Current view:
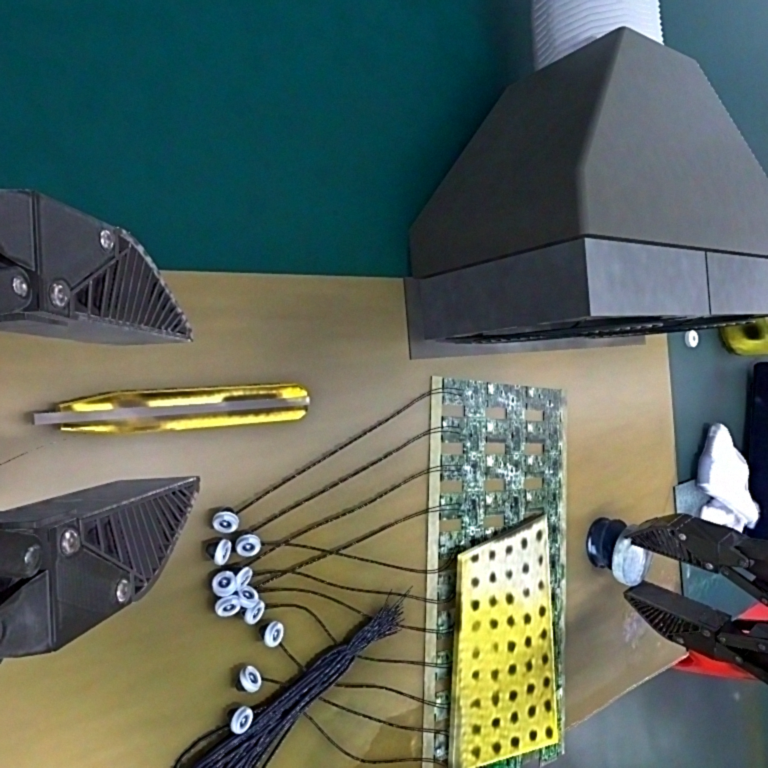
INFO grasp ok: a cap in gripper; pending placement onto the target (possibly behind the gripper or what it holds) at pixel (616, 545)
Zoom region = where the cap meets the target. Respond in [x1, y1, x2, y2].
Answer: [550, 470, 680, 600]
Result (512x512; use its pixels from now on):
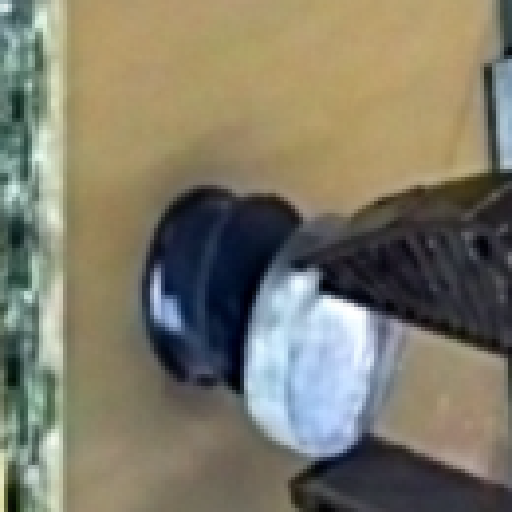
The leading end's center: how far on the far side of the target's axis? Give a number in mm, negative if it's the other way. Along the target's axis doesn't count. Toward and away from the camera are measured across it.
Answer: 2.2
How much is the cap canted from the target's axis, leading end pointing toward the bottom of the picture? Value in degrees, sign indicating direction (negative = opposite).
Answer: -8
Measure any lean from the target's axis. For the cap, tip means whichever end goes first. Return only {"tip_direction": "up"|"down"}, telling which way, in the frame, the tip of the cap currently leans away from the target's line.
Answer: {"tip_direction": "up"}
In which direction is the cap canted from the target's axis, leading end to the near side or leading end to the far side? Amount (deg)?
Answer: near side, 4 deg
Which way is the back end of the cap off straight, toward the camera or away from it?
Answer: Away from the camera, by 4°.
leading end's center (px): (308, 327)
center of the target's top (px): (263, 295)
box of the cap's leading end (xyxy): [244, 213, 369, 441]
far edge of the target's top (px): (319, 306)
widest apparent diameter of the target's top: 206 px
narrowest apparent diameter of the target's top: 113 px
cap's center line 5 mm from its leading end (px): (332, 335)
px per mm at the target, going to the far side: 2.8
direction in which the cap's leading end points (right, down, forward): [-0.63, -0.12, 0.76]
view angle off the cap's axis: 64 deg
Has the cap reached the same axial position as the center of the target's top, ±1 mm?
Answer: no
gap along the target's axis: 9.1 mm
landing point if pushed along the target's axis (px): (267, 319)
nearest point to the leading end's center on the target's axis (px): (305, 303)
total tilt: 9 deg
